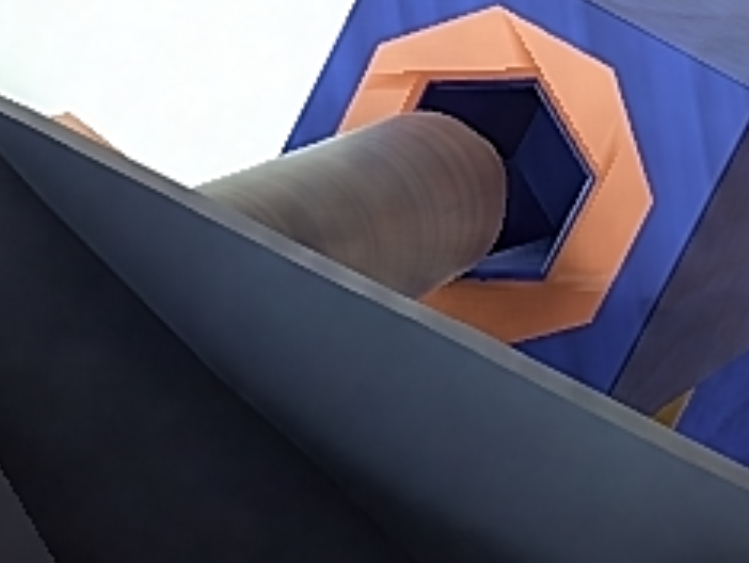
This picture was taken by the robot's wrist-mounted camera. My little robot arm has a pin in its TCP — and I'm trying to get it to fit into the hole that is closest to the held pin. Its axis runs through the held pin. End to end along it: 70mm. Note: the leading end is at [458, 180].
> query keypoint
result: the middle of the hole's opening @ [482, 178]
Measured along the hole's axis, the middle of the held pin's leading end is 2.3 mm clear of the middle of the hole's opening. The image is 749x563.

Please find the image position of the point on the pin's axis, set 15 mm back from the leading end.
[353, 228]

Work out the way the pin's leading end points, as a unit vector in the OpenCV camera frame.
[0.42, -0.03, 0.91]

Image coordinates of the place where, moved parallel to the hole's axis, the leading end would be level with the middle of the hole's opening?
[470, 178]

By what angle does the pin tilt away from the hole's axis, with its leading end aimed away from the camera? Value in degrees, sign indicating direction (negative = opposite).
-4

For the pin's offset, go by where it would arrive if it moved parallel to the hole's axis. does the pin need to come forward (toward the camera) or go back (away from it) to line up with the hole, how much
forward, 1 mm

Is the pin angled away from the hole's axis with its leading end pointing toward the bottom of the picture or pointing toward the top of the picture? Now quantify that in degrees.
6° up

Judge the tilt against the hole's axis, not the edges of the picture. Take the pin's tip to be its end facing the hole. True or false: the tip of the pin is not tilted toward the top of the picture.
False
